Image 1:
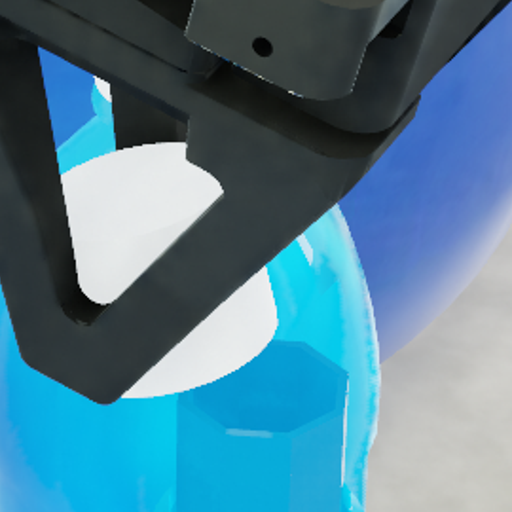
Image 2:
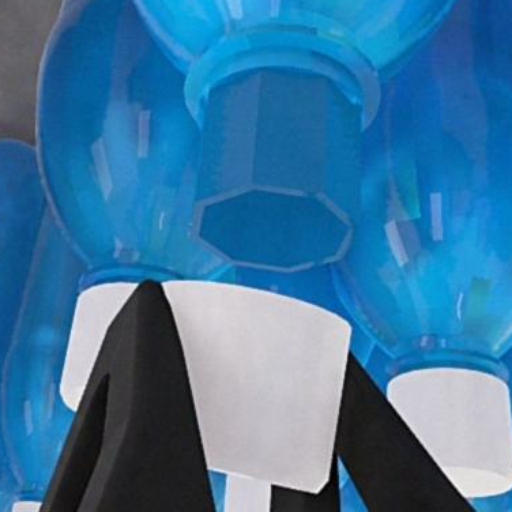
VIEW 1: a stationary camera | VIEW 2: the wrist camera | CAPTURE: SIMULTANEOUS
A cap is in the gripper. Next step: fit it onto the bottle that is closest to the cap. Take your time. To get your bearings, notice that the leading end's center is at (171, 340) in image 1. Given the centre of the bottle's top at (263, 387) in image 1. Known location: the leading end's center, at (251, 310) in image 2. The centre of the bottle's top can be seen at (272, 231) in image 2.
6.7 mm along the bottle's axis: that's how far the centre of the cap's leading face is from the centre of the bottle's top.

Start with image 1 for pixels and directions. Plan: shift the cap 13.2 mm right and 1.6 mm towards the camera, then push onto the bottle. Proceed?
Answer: No. Tilt the cap's tail end 14° right and 6° towards the camera, pivoting on its leading end. Then make that move, and push it straight on.
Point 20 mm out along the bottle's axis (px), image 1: (267, 270)
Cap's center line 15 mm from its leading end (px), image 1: (147, 247)
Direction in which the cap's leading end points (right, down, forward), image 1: [0.19, 0.87, 0.46]
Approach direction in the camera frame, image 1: [-0.05, 0.83, 0.55]
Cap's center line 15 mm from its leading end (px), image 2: (232, 408)
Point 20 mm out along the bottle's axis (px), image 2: (263, 361)
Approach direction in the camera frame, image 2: [0.12, -0.83, 0.54]
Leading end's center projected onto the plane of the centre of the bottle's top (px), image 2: (254, 271)
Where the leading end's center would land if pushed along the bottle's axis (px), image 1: (171, 378)
